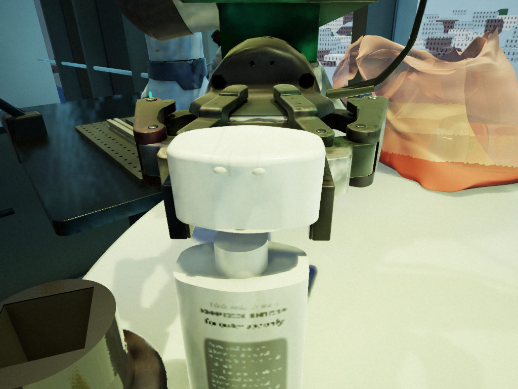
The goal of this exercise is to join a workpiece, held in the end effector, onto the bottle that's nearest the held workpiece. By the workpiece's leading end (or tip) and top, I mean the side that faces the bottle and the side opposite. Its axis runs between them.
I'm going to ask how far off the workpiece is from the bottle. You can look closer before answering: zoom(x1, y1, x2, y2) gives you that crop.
zoom(140, 70, 390, 320)
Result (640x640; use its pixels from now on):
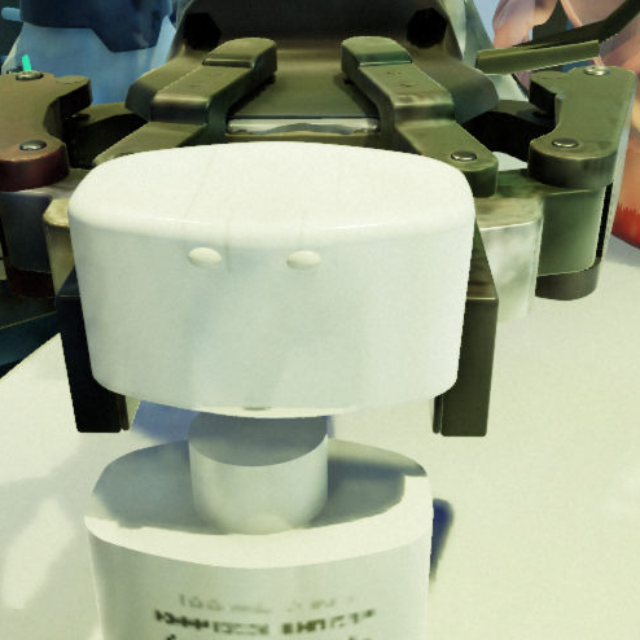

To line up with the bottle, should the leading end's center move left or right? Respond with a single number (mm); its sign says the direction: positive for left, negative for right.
2.8

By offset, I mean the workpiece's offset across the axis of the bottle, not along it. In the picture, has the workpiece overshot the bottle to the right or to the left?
It has overshot to the right.

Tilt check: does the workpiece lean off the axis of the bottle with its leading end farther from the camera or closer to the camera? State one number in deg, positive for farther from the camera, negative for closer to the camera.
3

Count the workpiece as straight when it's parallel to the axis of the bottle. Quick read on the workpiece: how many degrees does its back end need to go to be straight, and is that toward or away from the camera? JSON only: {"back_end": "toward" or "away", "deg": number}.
{"back_end": "away", "deg": 3}

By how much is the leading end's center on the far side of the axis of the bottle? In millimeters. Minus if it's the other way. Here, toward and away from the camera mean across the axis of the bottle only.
3.5

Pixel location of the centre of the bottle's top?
[257, 426]

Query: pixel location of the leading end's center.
[276, 351]

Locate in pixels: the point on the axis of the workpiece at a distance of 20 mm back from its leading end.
[272, 206]

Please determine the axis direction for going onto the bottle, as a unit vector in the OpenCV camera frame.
[0.01, 0.90, 0.43]

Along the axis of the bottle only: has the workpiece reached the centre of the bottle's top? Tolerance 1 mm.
No

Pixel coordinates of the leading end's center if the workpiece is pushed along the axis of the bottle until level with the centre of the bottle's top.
[278, 411]

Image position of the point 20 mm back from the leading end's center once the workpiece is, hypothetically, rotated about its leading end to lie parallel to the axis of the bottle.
[271, 203]

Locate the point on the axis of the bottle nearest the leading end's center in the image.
[254, 365]
